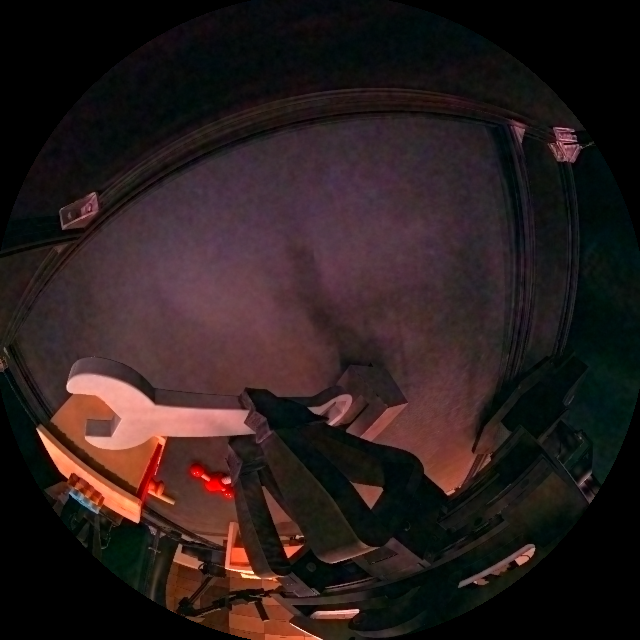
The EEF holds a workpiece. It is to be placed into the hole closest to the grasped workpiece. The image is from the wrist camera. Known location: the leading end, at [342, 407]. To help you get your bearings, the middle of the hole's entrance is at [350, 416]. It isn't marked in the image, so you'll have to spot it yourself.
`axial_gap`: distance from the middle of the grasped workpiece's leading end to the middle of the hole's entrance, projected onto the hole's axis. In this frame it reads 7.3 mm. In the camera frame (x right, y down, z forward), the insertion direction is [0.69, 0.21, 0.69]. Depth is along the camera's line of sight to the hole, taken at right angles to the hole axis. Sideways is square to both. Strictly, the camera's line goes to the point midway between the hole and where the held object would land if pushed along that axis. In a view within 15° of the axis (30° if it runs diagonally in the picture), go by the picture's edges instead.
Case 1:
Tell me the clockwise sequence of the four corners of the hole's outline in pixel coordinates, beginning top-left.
[360, 394], [369, 404], [339, 436], [332, 426]
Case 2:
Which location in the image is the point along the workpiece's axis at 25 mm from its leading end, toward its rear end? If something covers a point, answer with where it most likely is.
[321, 410]
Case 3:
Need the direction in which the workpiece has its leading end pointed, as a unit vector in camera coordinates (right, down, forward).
[0.64, 0.23, 0.73]
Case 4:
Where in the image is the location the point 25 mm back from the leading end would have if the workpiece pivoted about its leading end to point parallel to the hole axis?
[319, 410]
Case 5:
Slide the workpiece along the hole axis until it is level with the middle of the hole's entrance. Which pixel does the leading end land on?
[348, 407]
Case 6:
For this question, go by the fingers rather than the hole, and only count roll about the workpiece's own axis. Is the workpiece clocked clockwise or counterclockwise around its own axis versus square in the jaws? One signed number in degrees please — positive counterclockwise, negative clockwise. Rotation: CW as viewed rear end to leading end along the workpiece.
2.6
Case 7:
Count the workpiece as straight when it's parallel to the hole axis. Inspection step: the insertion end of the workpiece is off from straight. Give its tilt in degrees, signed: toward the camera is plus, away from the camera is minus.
-3.5°
